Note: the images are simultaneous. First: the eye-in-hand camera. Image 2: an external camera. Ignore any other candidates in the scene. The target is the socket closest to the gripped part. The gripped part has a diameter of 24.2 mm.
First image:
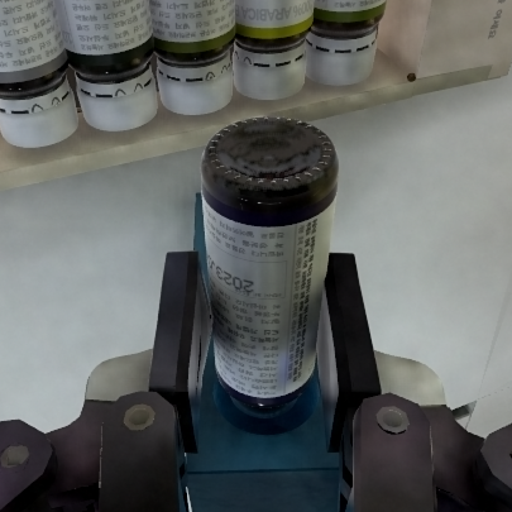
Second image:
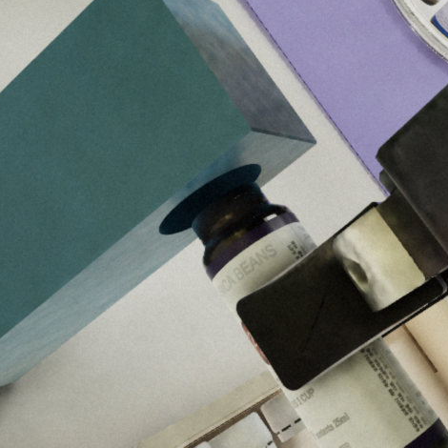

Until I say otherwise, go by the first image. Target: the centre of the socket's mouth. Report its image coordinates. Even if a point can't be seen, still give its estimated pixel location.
(265, 389)
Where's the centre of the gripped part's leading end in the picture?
(264, 388)
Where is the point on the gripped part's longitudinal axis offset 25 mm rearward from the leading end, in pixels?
(265, 324)
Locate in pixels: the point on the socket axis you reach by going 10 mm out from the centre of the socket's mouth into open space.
(266, 366)
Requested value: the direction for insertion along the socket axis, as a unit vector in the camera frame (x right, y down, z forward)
[0.05, 0.66, 0.75]
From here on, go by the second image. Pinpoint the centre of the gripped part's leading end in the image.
(224, 206)
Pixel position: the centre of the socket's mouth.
(210, 200)
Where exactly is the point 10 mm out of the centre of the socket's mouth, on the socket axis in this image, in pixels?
(233, 235)
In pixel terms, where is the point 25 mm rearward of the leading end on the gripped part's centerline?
(286, 296)
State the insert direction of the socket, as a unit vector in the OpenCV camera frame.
[-0.53, -0.80, 0.28]
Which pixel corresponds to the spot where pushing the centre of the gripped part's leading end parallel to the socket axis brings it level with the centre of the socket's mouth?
(217, 195)
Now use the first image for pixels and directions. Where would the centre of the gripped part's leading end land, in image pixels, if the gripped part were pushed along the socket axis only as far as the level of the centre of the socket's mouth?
(264, 395)
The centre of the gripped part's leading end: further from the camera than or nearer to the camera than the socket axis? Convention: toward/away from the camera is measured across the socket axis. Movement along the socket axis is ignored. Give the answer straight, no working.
Nearer
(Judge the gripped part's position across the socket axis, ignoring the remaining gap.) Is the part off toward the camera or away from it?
toward
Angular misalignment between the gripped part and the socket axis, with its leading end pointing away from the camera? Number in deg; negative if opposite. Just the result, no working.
1
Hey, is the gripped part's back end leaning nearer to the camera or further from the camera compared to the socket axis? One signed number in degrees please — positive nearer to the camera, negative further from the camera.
1
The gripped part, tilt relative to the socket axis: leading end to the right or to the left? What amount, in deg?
0 degrees
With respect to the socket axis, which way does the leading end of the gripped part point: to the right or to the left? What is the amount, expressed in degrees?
0 degrees
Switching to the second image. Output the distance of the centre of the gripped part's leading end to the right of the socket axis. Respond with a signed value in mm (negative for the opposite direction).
1.9
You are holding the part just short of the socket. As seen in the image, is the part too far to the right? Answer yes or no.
Yes
